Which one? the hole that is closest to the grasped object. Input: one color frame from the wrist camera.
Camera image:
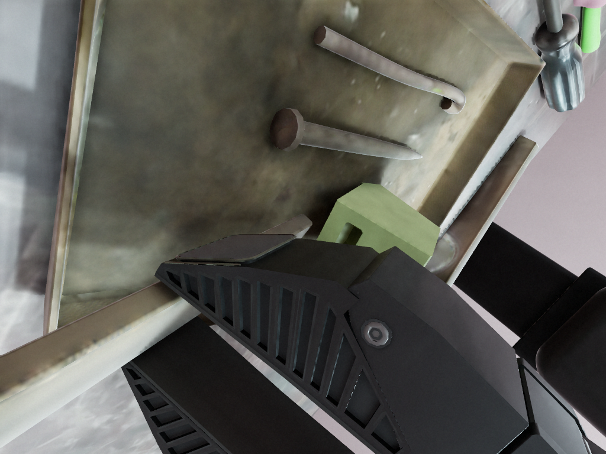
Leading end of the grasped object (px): (295, 234)
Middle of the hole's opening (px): (343, 247)
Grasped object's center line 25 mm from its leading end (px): (268, 249)
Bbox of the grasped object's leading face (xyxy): [276, 212, 314, 255]
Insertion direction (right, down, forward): [0.41, -0.27, 0.87]
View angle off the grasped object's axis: 29°
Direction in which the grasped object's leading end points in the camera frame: [0.40, -0.23, 0.89]
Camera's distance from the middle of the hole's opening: 17.6 cm
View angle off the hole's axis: 26°
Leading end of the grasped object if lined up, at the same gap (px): (335, 255)
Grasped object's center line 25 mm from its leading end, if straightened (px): (268, 252)
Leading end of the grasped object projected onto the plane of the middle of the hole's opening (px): (305, 227)
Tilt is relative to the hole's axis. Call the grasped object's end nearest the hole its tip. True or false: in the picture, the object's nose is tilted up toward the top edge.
False
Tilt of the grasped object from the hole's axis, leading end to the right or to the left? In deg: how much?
0°
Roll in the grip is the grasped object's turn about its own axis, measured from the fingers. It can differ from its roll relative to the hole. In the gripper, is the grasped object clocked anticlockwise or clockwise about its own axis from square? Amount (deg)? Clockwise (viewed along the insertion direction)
Clockwise, 10°
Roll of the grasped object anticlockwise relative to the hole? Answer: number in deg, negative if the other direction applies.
-12
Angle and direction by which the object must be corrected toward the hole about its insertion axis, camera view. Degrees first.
12° counterclockwise
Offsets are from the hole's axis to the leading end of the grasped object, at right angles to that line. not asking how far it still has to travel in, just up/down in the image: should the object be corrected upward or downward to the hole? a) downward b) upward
a
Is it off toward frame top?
Yes
